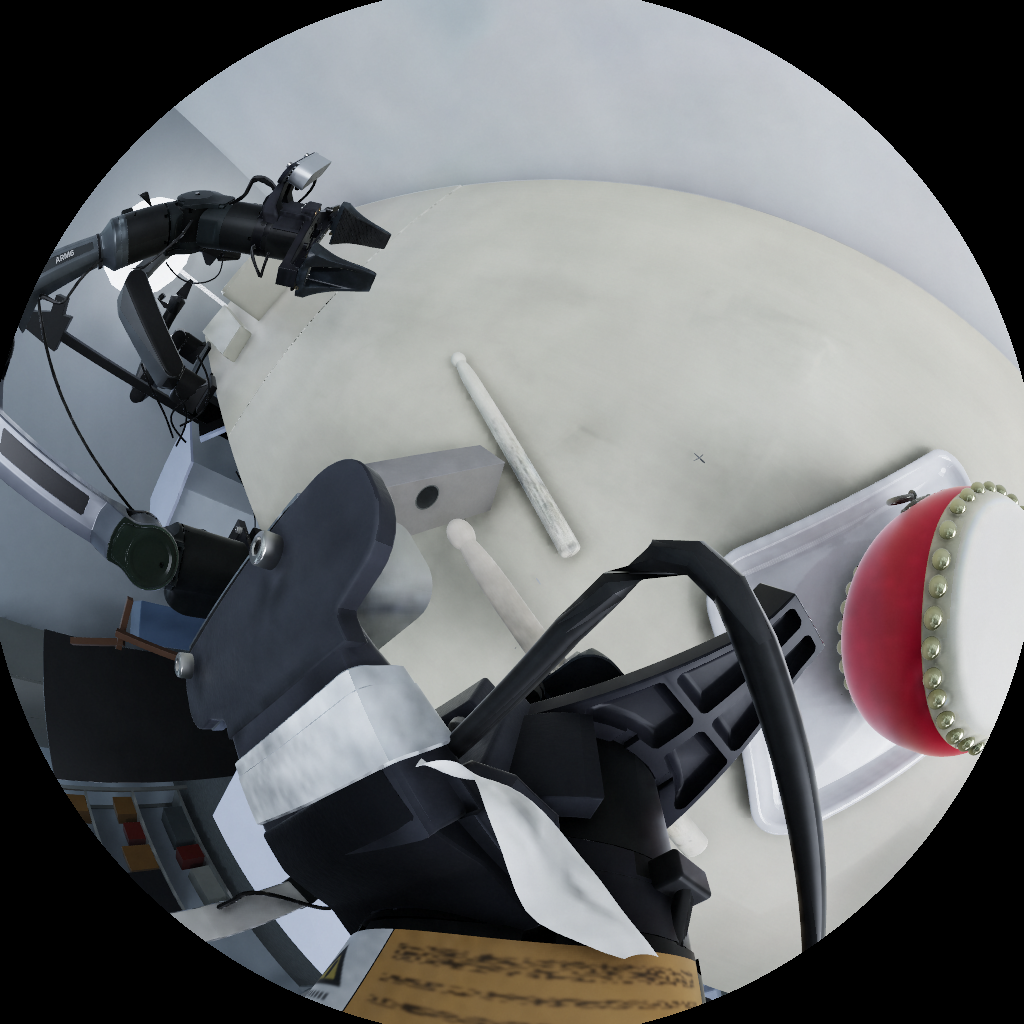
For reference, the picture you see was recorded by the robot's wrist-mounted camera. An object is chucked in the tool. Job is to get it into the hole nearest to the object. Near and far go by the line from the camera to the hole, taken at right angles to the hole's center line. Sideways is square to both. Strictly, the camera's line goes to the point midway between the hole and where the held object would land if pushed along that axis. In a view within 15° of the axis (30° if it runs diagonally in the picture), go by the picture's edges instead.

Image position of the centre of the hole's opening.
[427, 497]
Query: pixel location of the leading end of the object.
[452, 521]
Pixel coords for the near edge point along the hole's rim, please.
[421, 491]
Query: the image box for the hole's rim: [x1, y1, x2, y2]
[416, 486, 438, 508]
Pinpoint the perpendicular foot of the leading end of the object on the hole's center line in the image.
[452, 520]
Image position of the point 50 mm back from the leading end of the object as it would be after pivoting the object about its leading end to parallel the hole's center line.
[513, 578]
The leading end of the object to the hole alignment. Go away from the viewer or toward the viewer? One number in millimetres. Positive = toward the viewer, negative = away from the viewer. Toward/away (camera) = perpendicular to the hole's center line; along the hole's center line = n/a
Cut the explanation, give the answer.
0.5
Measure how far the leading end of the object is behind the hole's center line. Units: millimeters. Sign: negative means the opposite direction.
0.5
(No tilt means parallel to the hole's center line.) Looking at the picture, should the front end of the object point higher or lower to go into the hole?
lower
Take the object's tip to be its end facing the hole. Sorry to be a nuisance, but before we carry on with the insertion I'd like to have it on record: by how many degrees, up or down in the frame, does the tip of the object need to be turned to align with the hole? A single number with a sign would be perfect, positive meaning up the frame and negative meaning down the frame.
-12°
